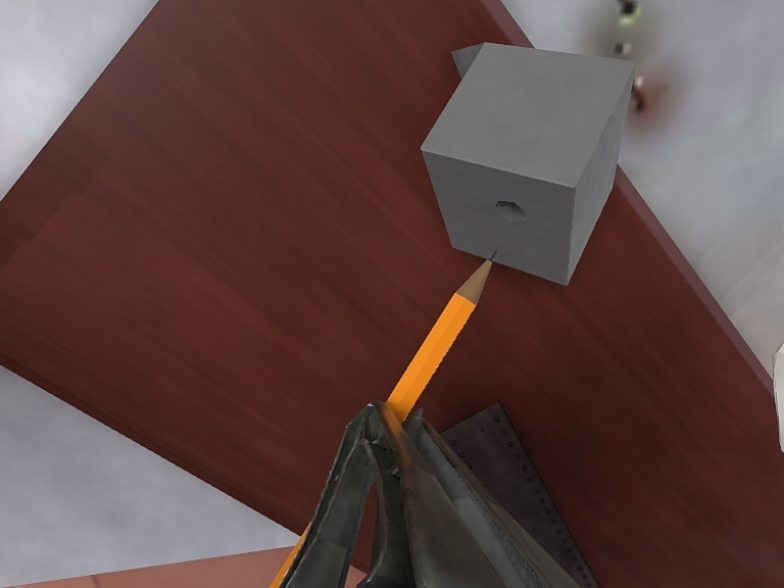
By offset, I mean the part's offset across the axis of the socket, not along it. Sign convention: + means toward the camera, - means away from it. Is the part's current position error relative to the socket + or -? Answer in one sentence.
The error is -.
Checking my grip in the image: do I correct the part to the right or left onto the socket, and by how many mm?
Left, 1.6 mm
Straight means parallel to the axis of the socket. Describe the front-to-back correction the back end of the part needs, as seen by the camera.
Leaning toward the camera
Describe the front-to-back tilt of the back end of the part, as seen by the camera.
Leaning away from the camera
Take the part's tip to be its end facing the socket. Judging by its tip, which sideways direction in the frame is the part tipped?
Right
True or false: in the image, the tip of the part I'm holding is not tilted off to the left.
True
